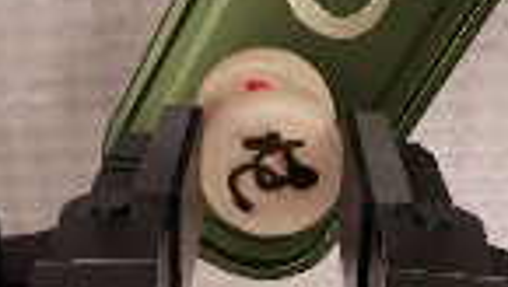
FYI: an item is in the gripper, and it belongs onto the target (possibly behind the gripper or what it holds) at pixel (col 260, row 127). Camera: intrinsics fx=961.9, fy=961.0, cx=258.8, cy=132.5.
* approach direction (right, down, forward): [0.13, -0.38, 0.92]
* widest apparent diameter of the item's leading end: 137 px
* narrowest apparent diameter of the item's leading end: 126 px
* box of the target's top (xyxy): [194, 63, 328, 187]
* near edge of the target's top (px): (279, 66)
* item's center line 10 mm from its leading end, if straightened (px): (264, 175)
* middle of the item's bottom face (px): (271, 150)
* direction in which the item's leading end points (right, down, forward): [0.02, -0.36, 0.93]
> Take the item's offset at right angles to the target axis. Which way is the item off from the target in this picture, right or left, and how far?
Right, 3.0 mm
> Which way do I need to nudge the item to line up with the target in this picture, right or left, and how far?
Left, 3.0 mm
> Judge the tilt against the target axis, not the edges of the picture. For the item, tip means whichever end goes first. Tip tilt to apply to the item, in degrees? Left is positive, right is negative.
-6°
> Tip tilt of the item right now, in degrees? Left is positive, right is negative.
+6°
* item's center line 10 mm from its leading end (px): (271, 174)
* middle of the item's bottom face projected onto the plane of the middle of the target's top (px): (273, 146)
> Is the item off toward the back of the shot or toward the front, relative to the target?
Toward the back
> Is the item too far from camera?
Yes
